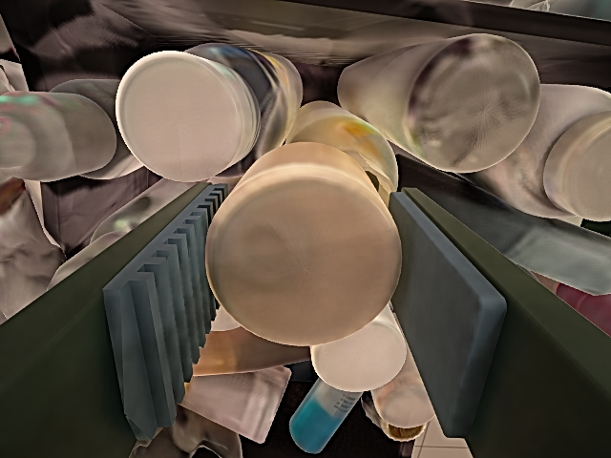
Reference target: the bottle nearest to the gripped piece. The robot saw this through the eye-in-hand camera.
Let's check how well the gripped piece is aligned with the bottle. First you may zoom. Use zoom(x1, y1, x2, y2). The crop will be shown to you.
zoom(150, 30, 510, 390)
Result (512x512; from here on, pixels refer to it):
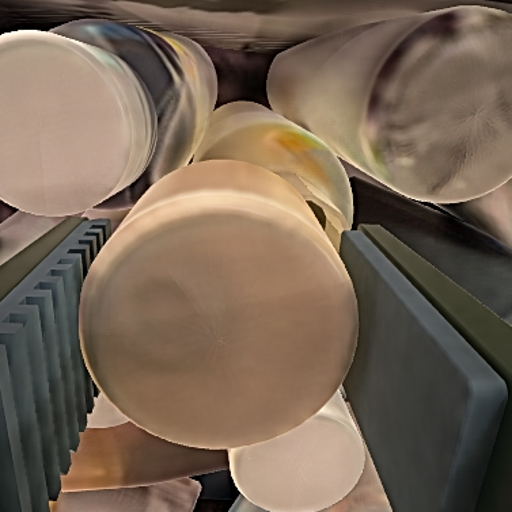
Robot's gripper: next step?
Shift the gripped piece 13.7 mm right and 11.5 mm to the far side. Then push it straight on.
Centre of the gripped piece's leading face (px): (222, 262)
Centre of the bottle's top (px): (287, 261)
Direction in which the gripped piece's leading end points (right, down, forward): [0.00, -0.37, 0.93]
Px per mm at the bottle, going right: 4.2
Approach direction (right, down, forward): [-0.01, -0.39, 0.92]
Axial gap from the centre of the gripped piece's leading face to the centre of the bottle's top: 20.9 mm
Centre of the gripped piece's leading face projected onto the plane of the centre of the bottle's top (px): (220, 231)
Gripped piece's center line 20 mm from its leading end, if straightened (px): (224, 305)
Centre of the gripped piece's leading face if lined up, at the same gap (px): (302, 297)
